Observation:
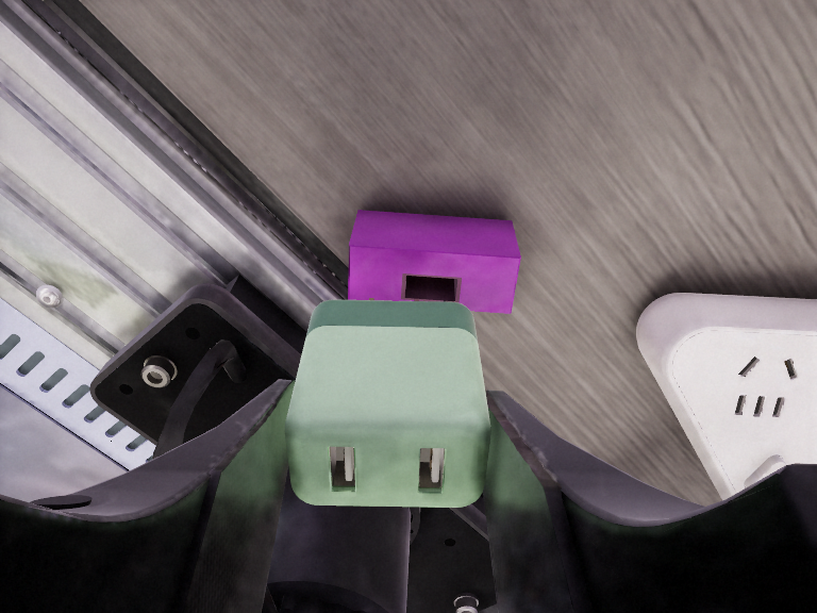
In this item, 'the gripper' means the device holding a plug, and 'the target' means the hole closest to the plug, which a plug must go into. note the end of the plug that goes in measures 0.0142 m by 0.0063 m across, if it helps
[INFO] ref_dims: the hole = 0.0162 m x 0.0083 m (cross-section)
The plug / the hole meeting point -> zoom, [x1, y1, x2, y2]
[260, 180, 530, 450]
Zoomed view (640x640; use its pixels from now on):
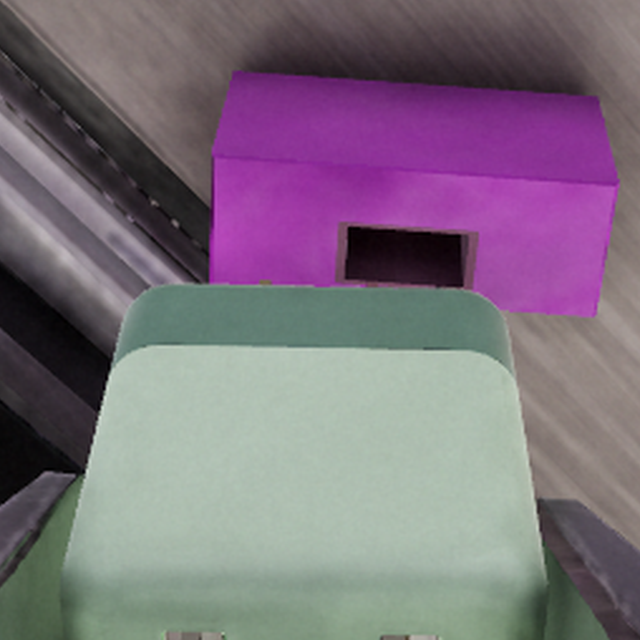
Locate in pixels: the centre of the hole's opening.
[406, 257]
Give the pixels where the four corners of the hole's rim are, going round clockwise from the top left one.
[347, 226], [469, 234], [463, 288], [343, 279]
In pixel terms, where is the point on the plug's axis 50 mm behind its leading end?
[306, 594]
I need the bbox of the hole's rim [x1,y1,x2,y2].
[343, 226, 469, 288]
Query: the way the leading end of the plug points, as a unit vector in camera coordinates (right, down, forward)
[0.00, -0.54, 0.84]
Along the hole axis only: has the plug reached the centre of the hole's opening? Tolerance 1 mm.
no
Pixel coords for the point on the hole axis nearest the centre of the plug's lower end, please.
[405, 340]
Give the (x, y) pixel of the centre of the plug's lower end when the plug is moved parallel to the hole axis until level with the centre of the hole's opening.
[327, 218]
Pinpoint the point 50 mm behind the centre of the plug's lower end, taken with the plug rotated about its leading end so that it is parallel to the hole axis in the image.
[287, 589]
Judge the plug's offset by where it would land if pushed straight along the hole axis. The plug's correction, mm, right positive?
10.7 mm
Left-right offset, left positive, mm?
10.7 mm
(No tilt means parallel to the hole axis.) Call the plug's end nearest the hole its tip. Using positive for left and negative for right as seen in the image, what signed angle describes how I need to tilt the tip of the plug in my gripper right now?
-2°
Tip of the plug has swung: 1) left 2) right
1
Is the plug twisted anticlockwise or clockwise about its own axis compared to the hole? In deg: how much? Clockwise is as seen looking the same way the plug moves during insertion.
anticlockwise, 2 degrees
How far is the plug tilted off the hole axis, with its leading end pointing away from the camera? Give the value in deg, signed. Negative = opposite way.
-1
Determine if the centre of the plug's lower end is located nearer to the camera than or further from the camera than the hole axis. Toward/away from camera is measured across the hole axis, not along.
nearer
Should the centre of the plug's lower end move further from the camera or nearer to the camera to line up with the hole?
further
